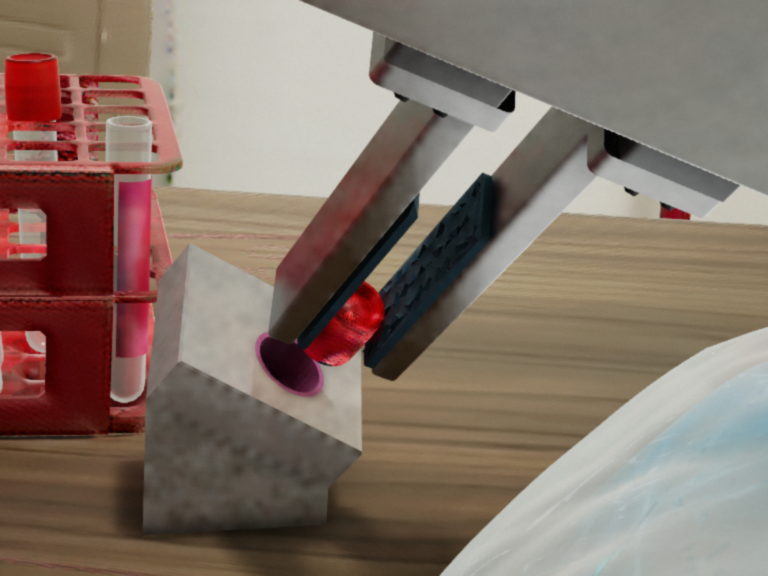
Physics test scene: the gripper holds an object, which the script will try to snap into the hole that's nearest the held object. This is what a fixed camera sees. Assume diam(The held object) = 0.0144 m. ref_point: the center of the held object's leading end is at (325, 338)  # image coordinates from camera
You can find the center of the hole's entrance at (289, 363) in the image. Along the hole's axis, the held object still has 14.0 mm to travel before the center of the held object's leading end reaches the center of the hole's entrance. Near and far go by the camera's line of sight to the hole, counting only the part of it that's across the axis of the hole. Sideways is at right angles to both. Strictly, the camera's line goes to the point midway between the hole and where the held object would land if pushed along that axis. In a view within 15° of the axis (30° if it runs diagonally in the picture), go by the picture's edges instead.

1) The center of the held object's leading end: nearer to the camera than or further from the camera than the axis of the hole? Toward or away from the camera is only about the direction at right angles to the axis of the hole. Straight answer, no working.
nearer
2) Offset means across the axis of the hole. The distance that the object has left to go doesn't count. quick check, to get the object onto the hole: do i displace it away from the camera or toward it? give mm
away from the camera, 4 mm
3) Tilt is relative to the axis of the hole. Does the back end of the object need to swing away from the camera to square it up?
Yes
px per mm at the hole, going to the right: 4.4
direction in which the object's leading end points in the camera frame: [-0.45, 0.48, 0.75]
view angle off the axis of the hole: 56 degrees
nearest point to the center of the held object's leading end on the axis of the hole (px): (324, 325)
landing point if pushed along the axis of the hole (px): (290, 376)
